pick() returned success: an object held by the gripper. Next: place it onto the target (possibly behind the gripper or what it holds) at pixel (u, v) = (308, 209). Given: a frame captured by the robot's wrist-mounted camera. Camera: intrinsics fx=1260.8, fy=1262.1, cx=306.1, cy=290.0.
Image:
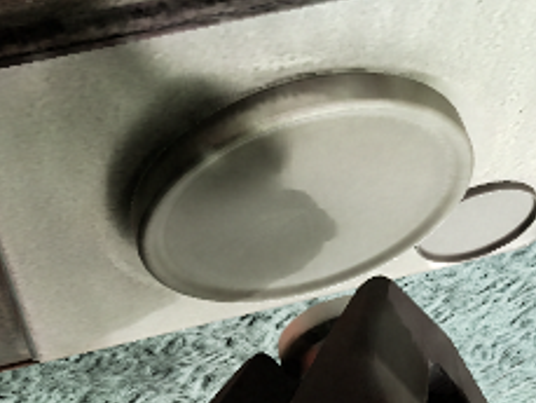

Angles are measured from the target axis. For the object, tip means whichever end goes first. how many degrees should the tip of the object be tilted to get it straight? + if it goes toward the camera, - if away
+8°
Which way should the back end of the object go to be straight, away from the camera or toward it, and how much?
Away from the camera, 8 degrees.
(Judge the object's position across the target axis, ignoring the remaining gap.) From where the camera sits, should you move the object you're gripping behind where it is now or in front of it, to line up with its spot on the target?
In front
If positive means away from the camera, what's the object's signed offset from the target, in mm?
+2.6 mm
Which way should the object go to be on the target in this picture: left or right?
right
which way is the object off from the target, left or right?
left
